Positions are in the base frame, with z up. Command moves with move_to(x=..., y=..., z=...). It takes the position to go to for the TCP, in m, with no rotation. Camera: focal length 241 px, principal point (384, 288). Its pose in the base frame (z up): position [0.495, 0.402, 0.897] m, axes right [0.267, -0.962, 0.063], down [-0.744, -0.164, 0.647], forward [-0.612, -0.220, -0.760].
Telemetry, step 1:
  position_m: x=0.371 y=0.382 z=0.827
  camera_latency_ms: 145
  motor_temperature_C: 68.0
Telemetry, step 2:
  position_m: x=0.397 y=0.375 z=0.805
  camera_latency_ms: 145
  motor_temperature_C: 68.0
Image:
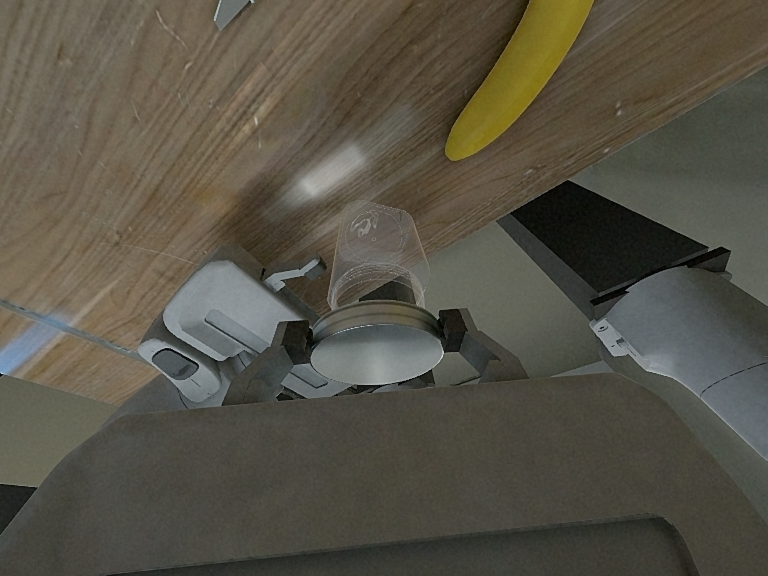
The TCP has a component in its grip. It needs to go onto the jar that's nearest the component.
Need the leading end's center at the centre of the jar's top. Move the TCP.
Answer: move_to(x=0.382, y=0.367, z=0.768)
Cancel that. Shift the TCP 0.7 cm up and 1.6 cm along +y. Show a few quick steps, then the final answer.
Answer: Now at x=0.397 y=0.375 z=0.805
Move by x=0.000 y=0.016 z=0.007
x: 0.397 + 0.000 = 0.397
y: 0.375 + 0.016 = 0.391
z: 0.805 + 0.007 = 0.812
So: move_to(x=0.397, y=0.391, z=0.812)
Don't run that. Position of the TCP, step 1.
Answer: x=0.371 y=0.382 z=0.827
